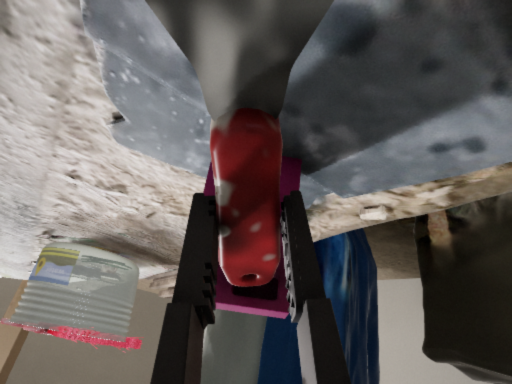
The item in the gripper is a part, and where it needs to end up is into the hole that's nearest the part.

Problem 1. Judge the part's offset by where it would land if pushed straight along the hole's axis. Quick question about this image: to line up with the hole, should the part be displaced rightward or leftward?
It should be displaced rightward.
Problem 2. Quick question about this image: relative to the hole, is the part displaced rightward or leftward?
It's displaced leftward.
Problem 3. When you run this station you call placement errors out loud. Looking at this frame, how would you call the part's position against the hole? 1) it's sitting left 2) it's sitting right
1
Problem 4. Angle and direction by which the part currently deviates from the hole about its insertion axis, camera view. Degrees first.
11° counterclockwise
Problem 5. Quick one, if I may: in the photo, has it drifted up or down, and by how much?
Up, 3.2 mm
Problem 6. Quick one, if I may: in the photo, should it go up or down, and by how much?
Down, 3.2 mm
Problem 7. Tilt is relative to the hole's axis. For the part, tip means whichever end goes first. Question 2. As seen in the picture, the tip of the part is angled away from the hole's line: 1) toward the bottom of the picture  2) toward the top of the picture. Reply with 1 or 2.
1
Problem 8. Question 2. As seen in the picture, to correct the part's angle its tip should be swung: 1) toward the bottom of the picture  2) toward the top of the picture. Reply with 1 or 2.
2
